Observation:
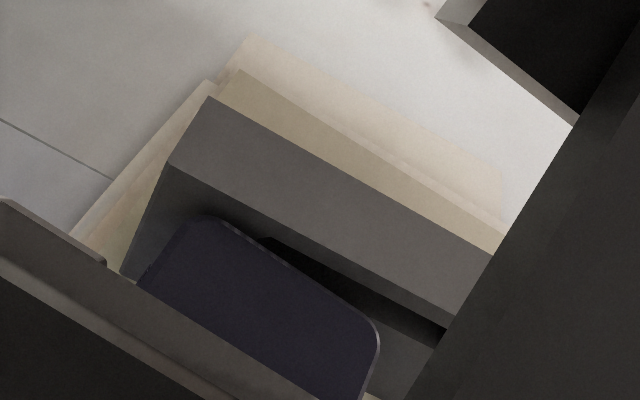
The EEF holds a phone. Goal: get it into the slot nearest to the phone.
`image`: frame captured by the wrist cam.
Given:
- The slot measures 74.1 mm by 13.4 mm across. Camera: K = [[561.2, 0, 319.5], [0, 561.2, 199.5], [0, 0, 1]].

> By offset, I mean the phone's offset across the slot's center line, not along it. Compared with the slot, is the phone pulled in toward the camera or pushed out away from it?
Pulled in

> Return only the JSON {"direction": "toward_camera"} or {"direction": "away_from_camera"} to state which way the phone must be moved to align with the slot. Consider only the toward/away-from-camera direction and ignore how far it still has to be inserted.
{"direction": "away_from_camera"}

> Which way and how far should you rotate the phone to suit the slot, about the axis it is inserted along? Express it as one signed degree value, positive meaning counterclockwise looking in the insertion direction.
+2.6°

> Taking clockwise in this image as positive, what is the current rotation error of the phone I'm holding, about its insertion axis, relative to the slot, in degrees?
+2.6°

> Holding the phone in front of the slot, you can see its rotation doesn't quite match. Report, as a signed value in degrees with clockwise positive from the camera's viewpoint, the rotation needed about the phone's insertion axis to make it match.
-2.6 degrees

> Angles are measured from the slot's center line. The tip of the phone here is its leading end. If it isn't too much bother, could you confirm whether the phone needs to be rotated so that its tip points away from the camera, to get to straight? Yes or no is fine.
Yes

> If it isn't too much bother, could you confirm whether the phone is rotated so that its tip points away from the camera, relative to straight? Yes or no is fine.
No

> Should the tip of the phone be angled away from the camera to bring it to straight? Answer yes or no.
yes

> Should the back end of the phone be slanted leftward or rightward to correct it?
It should be slanted rightward.

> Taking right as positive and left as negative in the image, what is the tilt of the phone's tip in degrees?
8.9°

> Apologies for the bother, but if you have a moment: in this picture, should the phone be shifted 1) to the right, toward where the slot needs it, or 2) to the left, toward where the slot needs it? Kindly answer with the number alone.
1

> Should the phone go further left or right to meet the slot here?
right
